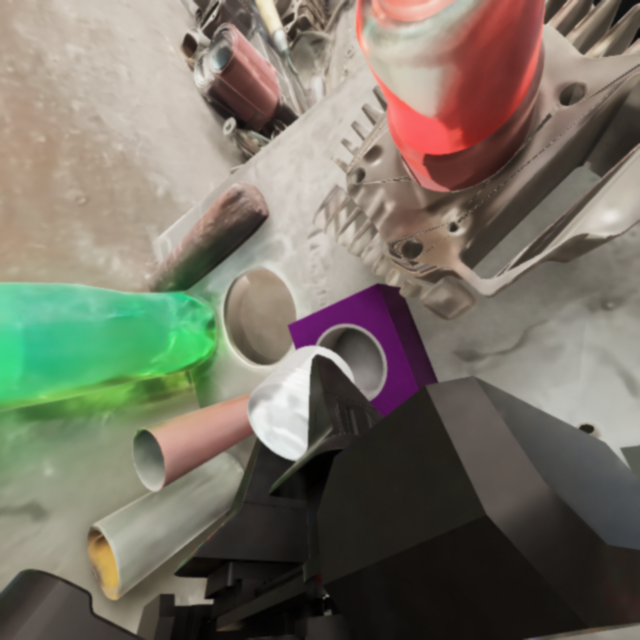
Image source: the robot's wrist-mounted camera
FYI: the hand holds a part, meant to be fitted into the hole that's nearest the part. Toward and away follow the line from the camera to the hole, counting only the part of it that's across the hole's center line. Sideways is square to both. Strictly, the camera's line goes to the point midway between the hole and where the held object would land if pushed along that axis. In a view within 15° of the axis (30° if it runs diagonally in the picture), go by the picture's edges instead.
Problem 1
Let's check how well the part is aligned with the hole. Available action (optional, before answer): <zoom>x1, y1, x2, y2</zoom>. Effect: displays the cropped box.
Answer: <zoom>250, 290, 430, 470</zoom>
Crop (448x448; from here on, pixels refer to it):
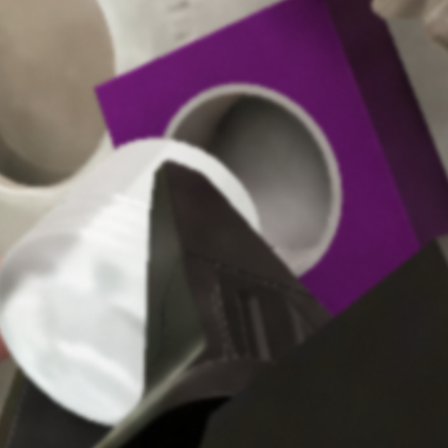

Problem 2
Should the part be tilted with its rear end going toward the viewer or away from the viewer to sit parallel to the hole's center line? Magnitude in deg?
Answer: 1° away

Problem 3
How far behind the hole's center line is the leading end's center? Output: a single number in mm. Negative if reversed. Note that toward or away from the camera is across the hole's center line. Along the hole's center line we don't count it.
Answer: 14

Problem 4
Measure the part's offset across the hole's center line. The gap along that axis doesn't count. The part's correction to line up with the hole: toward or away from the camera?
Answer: Toward

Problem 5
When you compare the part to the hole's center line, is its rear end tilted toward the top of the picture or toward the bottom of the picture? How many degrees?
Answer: 18° down
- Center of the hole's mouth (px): [242, 185]
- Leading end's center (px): [171, 222]
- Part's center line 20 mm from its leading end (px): [138, 269]
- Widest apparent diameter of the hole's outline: 189 px
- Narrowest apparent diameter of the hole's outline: 164 px
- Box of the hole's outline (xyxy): [163, 93, 331, 277]
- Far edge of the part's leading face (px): [104, 251]
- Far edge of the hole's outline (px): [171, 216]
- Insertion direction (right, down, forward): [0.52, -0.05, 0.85]
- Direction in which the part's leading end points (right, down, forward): [0.36, -0.33, 0.88]
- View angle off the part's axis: 38°
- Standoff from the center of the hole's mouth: 14 mm
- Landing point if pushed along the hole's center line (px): [199, 209]
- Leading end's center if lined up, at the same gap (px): [216, 196]
